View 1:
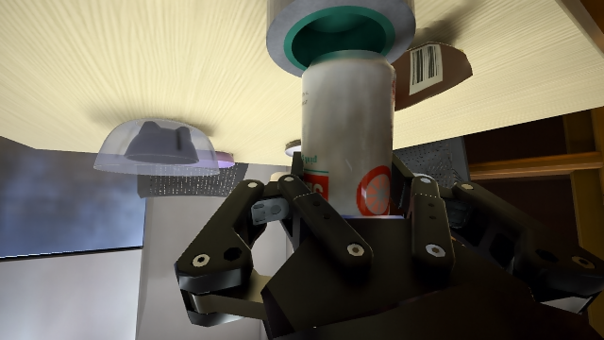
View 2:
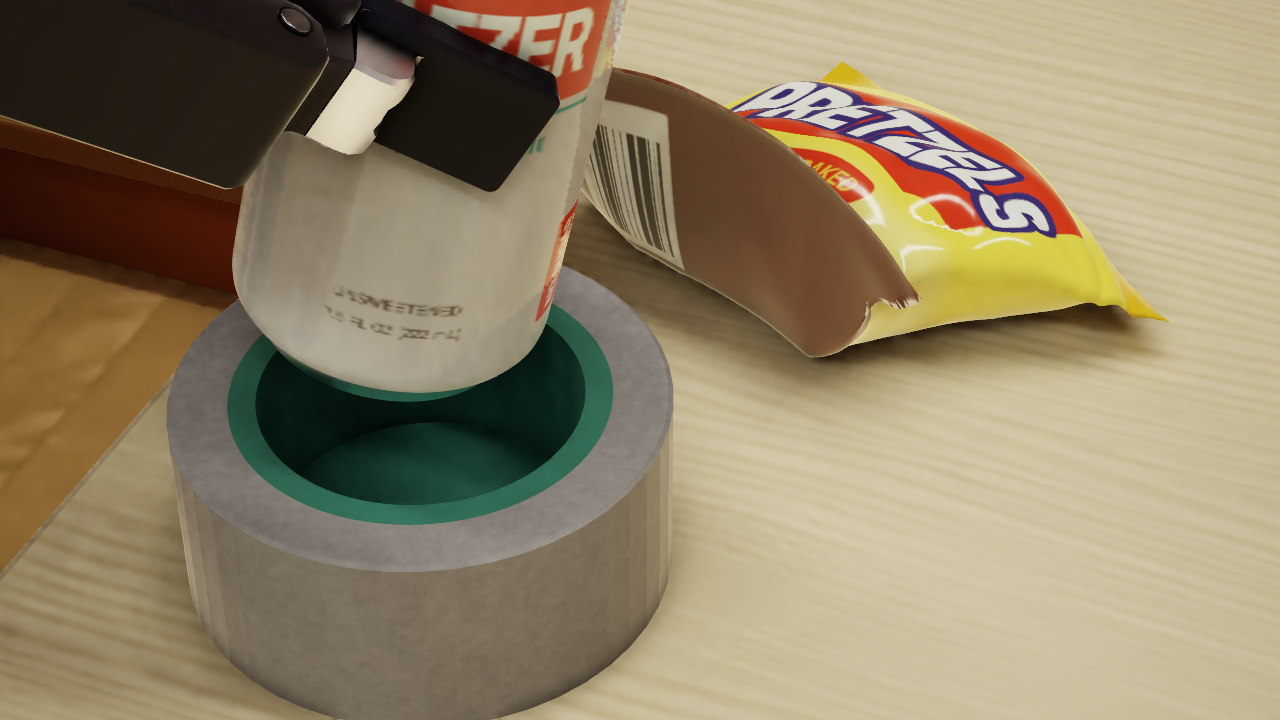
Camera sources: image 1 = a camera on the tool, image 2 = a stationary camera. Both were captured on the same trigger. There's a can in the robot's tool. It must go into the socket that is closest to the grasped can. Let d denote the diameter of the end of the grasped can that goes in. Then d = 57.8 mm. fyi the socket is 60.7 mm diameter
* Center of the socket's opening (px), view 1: (337, 48)
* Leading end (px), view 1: (347, 63)
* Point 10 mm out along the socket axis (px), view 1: (337, 62)
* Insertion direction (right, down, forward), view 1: [0.00, -0.99, 0.11]
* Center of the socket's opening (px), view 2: (420, 393)
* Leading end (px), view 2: (383, 320)
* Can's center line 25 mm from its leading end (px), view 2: (406, 211)
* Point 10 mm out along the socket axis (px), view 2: (418, 351)
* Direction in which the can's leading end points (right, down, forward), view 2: [-0.22, 0.76, 0.62]
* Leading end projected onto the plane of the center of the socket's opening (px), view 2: (388, 377)
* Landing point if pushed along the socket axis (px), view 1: (347, 42)

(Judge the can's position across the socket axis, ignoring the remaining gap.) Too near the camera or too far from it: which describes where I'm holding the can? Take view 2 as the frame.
Too far from it.

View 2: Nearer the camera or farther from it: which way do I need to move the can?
Nearer the camera.

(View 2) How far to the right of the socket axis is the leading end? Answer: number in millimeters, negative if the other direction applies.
-5.8

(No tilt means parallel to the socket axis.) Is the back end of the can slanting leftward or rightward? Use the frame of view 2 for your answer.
It slants rightward.

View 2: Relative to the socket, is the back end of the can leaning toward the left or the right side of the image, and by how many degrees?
Toward the right side, 13 degrees

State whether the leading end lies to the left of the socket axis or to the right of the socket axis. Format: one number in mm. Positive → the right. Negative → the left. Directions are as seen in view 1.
6.1

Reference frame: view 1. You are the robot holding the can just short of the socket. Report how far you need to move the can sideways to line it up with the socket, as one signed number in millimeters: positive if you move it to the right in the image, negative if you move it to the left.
-6.1 mm
